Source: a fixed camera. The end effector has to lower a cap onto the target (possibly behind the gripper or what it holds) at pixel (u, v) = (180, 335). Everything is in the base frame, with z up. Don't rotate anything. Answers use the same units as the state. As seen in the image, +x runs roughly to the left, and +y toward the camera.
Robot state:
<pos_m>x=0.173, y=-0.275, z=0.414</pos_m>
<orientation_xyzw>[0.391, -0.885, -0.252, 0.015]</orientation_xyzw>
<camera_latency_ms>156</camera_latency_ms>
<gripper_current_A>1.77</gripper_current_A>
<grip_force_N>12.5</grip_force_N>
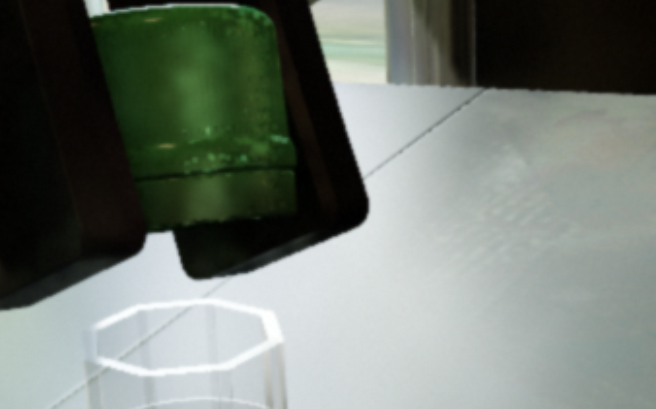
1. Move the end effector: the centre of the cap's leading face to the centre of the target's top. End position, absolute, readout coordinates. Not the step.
x=0.173, y=-0.275, z=0.403
